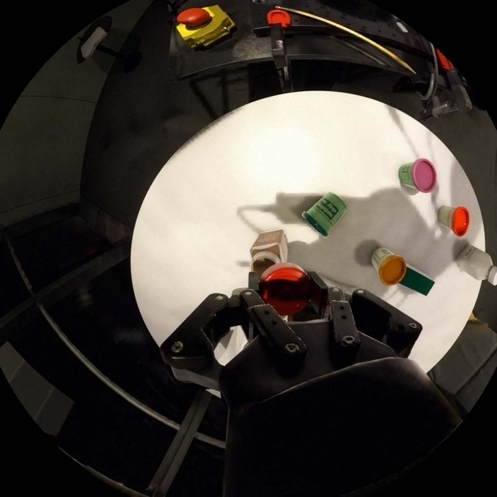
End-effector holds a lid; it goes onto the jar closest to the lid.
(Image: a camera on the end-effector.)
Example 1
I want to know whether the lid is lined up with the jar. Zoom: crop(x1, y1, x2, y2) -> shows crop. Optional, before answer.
crop(220, 190, 340, 310)
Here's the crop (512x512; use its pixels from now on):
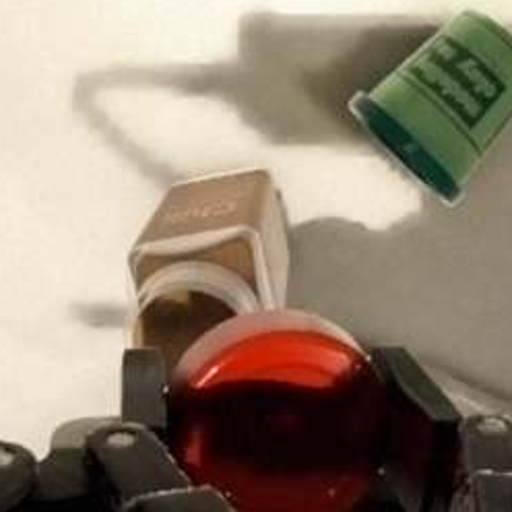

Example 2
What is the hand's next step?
Swing the lid's rear end 12° to the left and 11° away from the viewer, pivoting on its leading end. Move the lid 22.4 mm to the left and 18.7 mm away from the viewer. Then guide it straight on.

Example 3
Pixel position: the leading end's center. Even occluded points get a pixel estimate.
(270, 410)

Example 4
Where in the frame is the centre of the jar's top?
(189, 343)

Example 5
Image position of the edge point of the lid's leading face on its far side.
(248, 504)

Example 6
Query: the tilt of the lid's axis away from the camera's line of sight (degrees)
26

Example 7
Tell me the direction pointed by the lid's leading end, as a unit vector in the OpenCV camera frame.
[0.00, -0.21, 0.98]

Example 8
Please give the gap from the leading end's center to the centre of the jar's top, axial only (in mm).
55.6

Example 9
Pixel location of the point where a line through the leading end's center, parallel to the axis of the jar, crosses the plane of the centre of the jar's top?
(283, 302)
